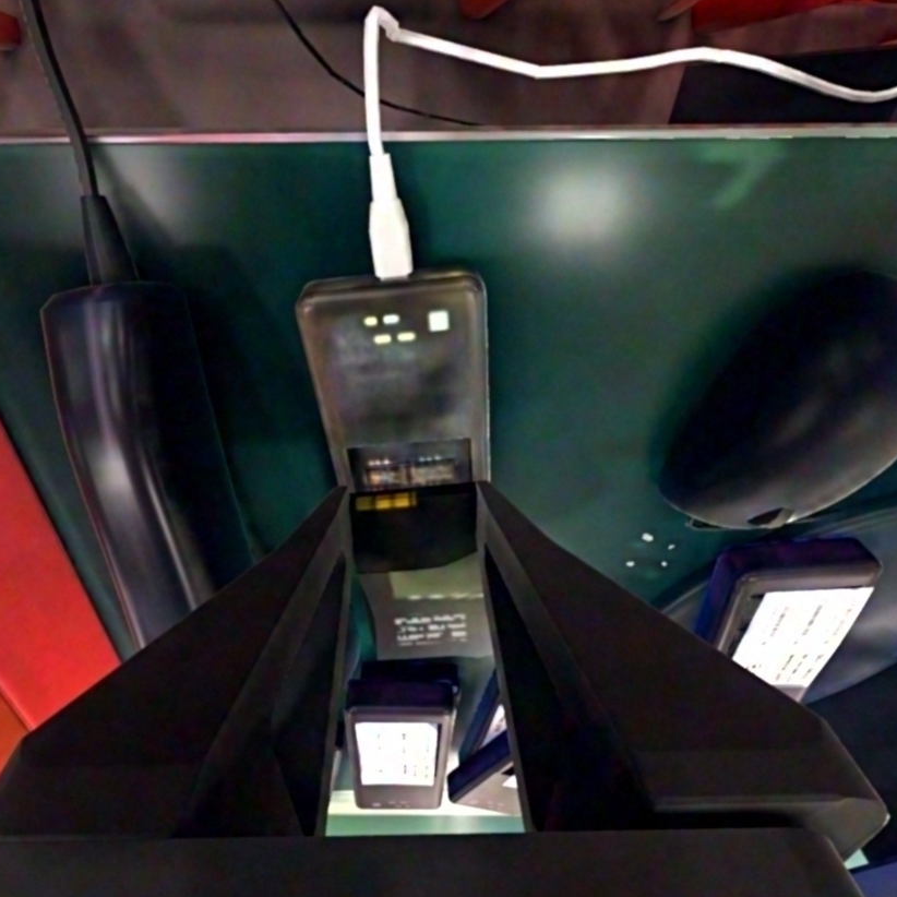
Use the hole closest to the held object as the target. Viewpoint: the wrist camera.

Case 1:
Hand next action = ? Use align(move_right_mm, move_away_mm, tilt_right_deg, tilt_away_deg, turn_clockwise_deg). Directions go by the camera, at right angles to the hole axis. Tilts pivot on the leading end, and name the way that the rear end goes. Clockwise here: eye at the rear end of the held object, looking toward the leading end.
align(-0.7, 4.9, 0, 5, 1)
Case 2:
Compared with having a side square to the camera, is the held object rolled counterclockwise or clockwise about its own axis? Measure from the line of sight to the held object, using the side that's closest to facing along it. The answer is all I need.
Counterclockwise
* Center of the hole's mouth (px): [417, 511]
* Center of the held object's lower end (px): [421, 563]
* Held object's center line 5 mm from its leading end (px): [421, 577]
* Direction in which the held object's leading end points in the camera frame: [0.01, -0.46, 0.89]
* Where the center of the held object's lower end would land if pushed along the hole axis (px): [419, 500]
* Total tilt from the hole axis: 5 degrees
